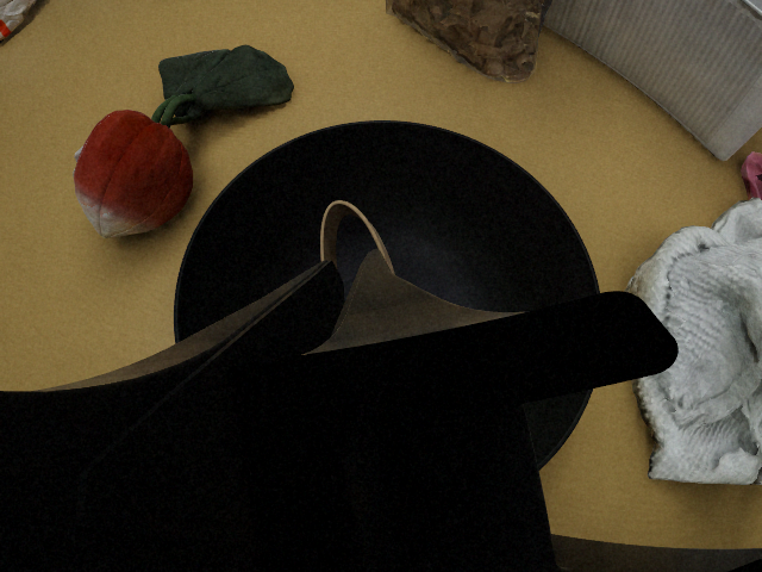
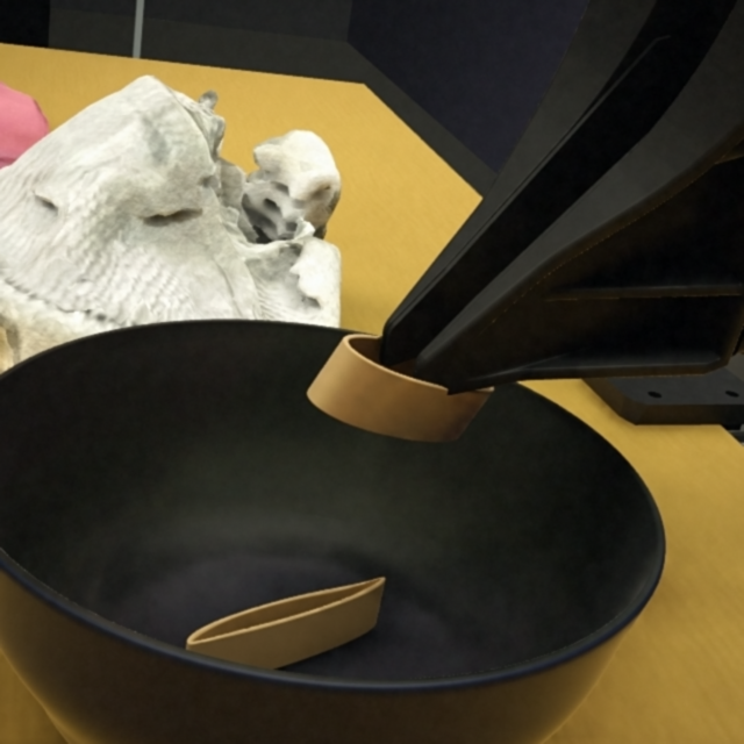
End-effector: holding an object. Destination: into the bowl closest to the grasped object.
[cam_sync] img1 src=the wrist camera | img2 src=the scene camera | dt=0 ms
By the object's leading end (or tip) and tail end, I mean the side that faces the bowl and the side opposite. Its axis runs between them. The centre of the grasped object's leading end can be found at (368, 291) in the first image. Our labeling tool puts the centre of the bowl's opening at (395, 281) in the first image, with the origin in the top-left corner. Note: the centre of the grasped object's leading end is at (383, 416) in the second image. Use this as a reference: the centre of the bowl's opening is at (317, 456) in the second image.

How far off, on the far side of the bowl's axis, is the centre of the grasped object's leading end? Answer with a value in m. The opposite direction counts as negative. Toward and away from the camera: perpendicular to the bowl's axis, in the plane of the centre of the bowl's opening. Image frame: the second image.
-0.0030
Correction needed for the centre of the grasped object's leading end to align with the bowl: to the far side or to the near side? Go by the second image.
Far side
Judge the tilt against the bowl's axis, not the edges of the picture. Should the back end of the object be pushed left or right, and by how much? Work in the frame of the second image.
Left, 24°
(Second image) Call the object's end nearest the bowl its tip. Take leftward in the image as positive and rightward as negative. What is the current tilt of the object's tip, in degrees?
24°
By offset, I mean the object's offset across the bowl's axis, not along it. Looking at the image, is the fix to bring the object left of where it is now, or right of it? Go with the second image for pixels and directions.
The fix is to bring it left.
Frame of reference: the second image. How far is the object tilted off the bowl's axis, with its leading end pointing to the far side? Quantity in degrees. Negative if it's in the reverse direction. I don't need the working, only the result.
-3
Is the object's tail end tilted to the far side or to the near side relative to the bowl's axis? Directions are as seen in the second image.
Far side
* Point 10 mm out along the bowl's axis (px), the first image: (397, 269)
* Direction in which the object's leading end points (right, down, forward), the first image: [0.13, 0.02, 0.99]
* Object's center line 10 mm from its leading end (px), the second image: (407, 383)
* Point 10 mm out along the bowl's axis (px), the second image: (323, 419)
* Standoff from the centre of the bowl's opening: 0.0151 m
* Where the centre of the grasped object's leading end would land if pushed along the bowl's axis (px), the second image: (373, 471)
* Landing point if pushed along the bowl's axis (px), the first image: (368, 307)
